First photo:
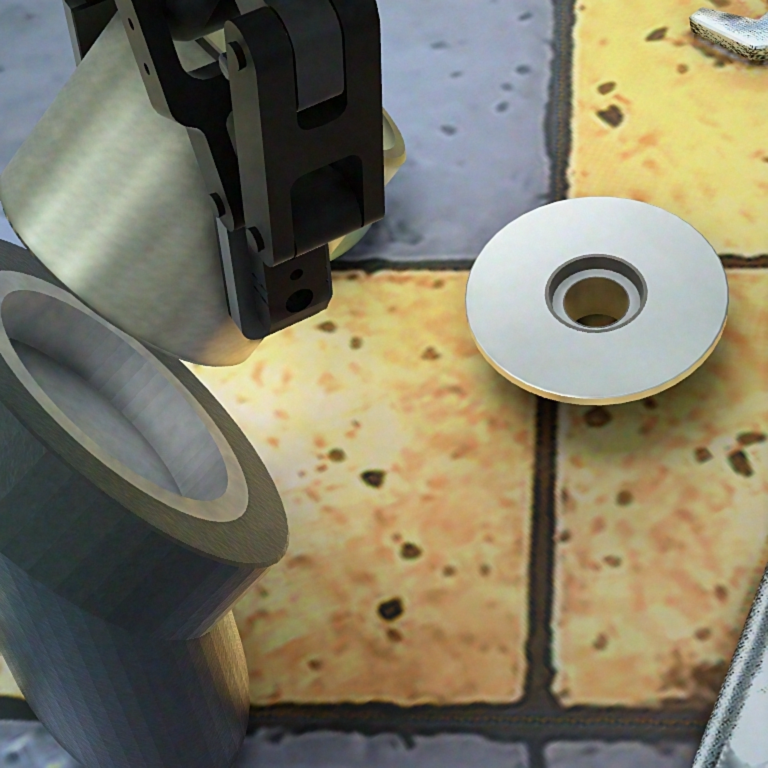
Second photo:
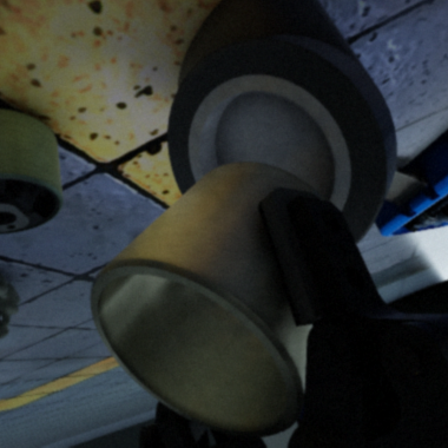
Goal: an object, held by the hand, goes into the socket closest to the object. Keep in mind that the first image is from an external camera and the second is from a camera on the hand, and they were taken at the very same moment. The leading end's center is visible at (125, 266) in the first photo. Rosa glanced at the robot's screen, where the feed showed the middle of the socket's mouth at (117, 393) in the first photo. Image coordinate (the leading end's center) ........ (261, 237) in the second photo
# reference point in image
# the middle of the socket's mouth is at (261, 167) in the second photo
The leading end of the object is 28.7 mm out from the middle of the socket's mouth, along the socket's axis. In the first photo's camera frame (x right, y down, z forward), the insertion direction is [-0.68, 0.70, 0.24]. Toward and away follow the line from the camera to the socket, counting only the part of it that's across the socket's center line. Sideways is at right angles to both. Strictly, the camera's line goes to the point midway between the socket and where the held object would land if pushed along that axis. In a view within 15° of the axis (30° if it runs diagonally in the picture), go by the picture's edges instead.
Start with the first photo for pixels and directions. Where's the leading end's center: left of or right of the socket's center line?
left
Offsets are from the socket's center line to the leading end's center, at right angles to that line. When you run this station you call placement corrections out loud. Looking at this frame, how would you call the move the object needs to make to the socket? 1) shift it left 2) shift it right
2
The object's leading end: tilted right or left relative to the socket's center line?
right
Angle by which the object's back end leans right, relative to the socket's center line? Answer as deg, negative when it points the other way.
-5
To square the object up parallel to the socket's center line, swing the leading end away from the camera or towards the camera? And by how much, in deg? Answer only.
5° towards
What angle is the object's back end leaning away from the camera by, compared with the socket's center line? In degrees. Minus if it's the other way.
-5
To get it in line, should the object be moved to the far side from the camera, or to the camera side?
To the far side from the camera, 14.0 mm.
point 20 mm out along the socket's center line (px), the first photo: (172, 334)
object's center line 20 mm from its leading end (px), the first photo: (176, 200)
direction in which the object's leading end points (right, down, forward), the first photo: [-0.61, 0.73, 0.32]
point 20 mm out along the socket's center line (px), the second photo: (240, 182)
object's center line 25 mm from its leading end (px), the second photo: (236, 277)
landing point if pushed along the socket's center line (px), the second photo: (288, 207)
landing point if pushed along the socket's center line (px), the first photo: (45, 355)
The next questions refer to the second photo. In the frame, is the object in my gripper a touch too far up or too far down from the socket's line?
down
